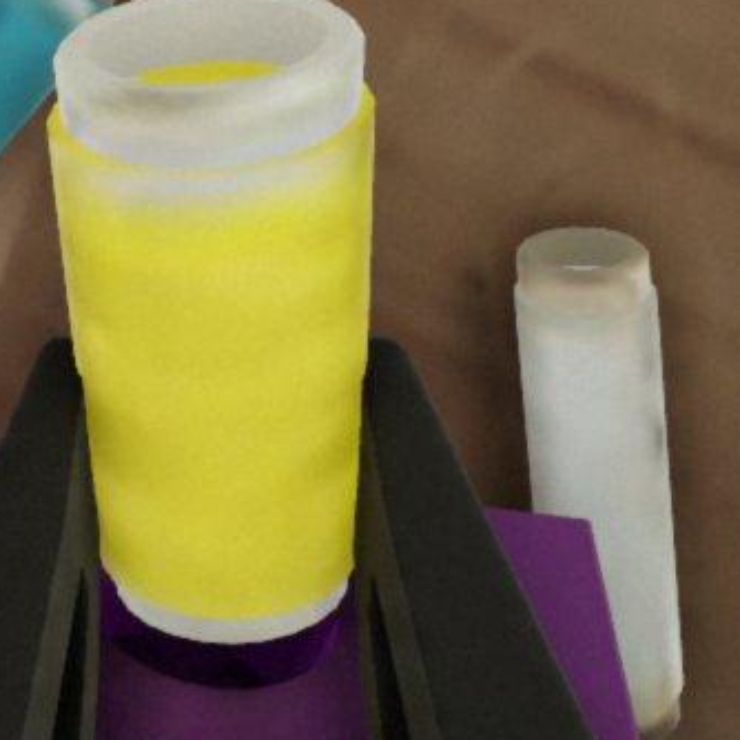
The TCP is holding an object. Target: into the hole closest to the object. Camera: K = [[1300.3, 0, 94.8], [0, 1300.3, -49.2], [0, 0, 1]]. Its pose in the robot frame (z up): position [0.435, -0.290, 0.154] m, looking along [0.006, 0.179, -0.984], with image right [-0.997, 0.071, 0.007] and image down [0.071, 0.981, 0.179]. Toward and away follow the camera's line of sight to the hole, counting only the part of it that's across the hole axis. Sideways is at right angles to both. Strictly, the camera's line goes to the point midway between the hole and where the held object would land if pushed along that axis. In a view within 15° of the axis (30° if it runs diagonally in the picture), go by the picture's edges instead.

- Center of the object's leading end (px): [230, 582]
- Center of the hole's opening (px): [212, 603]
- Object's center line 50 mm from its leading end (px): [199, 110]
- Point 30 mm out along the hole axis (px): [289, 420]
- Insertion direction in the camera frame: [-0.12, 0.75, 0.65]
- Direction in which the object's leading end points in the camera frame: [0.09, 0.84, 0.53]
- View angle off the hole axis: 25.0°
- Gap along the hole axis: 4.3 mm
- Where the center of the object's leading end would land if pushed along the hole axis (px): [221, 604]

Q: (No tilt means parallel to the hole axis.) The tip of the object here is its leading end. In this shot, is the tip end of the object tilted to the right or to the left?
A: It's tilted to the right.

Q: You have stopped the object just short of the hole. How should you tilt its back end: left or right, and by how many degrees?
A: Right, 14.8°

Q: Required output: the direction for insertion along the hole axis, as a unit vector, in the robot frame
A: [0.18, 0.84, -0.51]

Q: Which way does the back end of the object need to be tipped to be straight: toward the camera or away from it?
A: The back end needs to be tipped toward the camera.

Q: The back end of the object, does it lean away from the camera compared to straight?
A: Yes

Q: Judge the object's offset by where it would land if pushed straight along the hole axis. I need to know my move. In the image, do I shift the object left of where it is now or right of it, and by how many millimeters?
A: Left of it, 0.7 mm

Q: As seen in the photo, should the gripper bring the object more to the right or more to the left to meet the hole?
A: It should bring it more to the left.

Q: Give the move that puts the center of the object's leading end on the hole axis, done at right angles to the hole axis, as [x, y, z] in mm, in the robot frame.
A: [0.7, -0.2, 0.0]

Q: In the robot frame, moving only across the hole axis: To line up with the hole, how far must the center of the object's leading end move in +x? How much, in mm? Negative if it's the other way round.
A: 0.7
